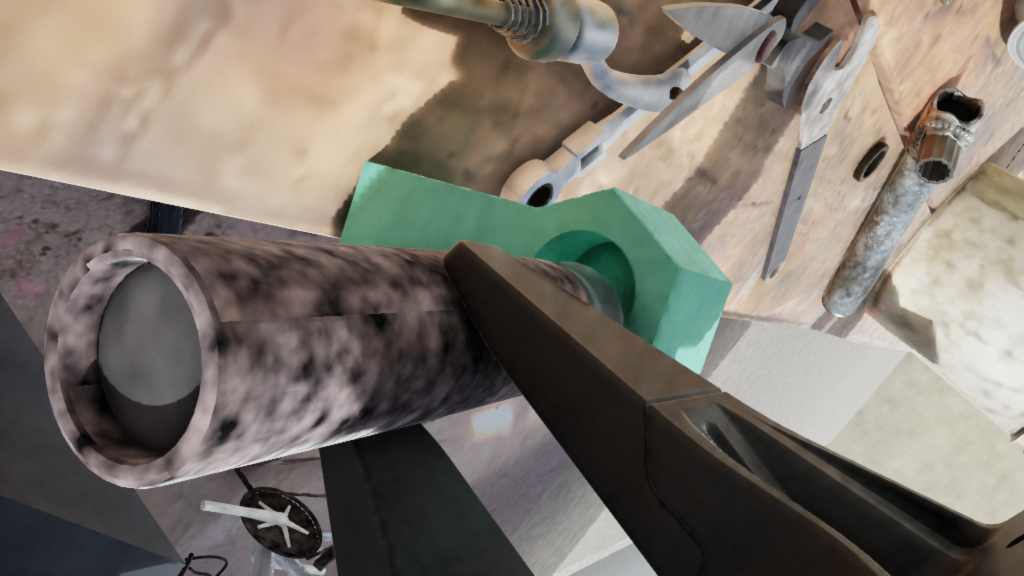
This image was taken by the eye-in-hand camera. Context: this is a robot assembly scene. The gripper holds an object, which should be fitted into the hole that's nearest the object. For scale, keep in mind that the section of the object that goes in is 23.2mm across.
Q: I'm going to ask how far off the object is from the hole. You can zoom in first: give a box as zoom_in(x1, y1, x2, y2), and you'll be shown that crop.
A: zoom_in(220, 70, 670, 520)
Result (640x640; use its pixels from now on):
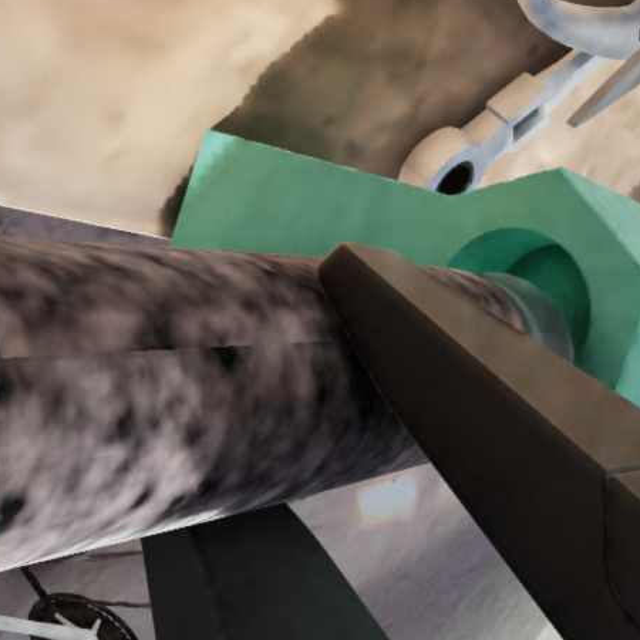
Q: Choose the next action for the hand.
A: Tilt the object's rear end 4 degrees toward the top of the picture, pivoting on its leading end. Move the object 6.1 mm toward the top of the picture and 0.9 mm further from the camera. Then guide it straight in.
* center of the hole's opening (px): [508, 312]
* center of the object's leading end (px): [497, 356]
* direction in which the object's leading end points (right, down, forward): [0.46, 0.00, 0.89]
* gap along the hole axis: 3.6 mm
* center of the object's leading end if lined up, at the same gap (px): [497, 310]
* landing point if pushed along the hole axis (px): [508, 357]
